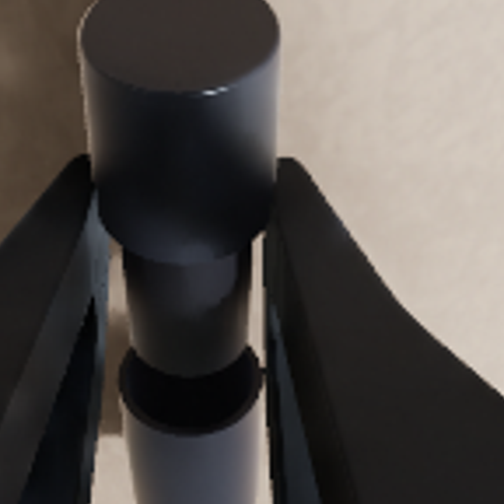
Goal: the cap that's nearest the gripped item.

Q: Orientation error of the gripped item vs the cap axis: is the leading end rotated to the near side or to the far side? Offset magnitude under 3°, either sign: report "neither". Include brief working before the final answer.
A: If it were straight, the gripped item would be seen about 38° from end-on
It's seen about 36° from end-on
Its back end leans 38 - 36 = 2° to the near side, so its leading end points to the far side
Final answer: neither

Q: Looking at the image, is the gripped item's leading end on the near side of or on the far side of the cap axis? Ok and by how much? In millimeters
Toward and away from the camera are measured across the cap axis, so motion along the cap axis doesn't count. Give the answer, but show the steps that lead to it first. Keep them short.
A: Leading end at (189, 328), cap at (190, 376)
Gap along the axis ≈ 11.9 mm
Pushed straight in, it lands at (192, 386)
Its miss has a component of 10.0 px to the near side
Scale that way ≈ 6.57 px/mm
Offset = 10.0 / 6.57 = 1.5 mm
Final answer: 1.5 mm to the near side

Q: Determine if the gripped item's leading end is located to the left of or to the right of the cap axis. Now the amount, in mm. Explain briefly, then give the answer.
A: Leading end at (189, 328), cap at (190, 376)
Gap along the axis ≈ 11.9 mm
Pushed straight in, it lands at (192, 386)
Its miss has a component of 1.5 px right
Scale that way ≈ 8.31 px/mm
Offset = 1.5 / 8.31 = 0.2 mm
Final answer: 0.2 mm right
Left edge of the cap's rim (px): (125, 378)
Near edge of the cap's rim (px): (192, 428)
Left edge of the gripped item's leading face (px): (128, 330)
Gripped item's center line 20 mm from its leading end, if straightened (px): (183, 207)
